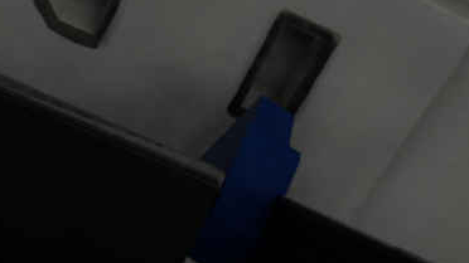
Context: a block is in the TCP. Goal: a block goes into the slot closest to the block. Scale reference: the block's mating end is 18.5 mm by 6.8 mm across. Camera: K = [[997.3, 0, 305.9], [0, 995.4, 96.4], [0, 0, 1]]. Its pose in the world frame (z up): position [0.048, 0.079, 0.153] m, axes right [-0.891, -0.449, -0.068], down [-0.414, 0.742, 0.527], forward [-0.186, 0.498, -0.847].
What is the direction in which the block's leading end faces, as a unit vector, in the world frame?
[0.00, -0.08, -1.00]
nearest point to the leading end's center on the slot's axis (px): [275, 111]

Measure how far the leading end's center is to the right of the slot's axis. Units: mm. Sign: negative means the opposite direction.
-4

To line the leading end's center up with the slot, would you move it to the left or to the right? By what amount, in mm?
right, 4 mm

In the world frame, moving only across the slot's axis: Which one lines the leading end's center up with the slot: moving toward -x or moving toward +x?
-x
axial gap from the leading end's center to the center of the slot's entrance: 11 mm
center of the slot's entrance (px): [281, 76]

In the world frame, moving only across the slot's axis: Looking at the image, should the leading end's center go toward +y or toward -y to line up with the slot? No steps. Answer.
-y

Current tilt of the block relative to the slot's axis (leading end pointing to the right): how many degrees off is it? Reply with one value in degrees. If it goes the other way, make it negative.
1.3

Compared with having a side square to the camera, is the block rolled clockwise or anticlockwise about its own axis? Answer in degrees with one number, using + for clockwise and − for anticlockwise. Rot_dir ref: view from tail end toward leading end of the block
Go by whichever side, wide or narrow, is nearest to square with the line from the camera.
24.9

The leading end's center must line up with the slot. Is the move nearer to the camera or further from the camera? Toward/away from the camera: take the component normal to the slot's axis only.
nearer
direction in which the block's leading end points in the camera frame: [0.10, -0.58, 0.81]
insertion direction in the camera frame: [0.07, -0.53, 0.85]

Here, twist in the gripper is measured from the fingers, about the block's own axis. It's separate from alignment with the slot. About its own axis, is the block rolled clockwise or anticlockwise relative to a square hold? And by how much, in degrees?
clockwise, 12.7 degrees
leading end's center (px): [245, 138]

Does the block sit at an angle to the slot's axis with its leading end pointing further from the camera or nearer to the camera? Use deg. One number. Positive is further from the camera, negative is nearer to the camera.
-4.1

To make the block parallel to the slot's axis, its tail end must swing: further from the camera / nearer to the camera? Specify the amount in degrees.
nearer, 4.1 degrees

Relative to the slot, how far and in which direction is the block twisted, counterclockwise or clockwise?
It's twisted 11.4° clockwise.

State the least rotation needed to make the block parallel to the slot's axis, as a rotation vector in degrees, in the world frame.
[4, 0, 0]
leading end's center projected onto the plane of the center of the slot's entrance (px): [253, 102]

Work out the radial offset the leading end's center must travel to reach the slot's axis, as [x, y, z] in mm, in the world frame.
[-2.0, -7.4, 0.0]
